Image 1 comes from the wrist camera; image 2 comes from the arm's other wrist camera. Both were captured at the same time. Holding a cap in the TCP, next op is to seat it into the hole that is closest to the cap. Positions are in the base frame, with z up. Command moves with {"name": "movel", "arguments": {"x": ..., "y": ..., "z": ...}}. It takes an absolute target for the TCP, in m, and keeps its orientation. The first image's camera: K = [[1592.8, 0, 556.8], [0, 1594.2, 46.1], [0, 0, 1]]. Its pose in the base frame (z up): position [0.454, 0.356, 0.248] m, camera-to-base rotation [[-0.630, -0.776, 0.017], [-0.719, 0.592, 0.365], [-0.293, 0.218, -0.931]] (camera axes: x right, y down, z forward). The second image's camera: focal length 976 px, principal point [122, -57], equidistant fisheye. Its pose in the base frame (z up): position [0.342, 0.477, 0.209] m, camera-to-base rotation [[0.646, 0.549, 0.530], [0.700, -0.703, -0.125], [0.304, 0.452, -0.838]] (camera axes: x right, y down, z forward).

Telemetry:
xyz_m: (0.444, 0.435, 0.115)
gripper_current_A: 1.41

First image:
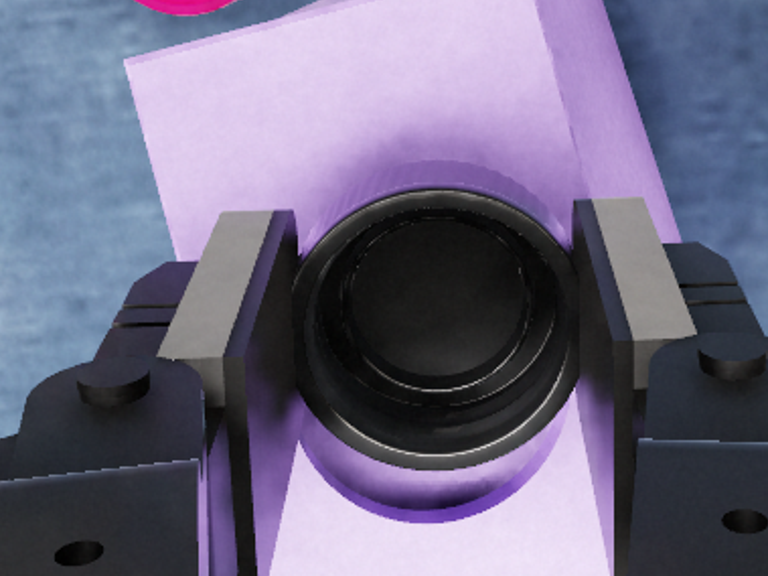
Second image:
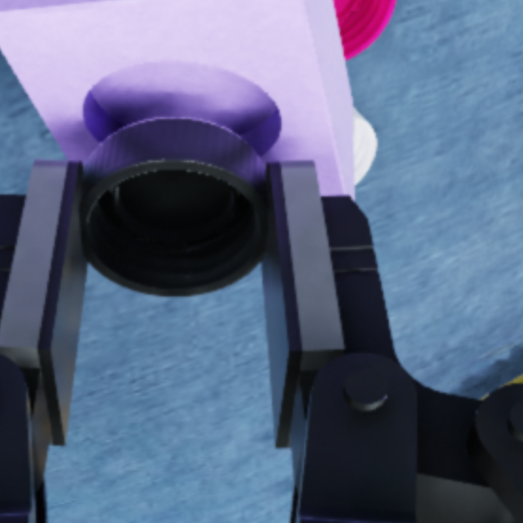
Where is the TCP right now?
(0.444, 0.435, 0.115)

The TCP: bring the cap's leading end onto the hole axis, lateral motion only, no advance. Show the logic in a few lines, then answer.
Now at (0.444, 0.435, 0.115)
Move by (-0.007, 0.006, 0.003)
x: 0.444 - 0.007 = 0.437
y: 0.435 + 0.006 = 0.441
z: 0.115 + 0.003 = 0.118
Answer: {"name": "movel", "arguments": {"x": 0.437, "y": 0.441, "z": 0.118}}
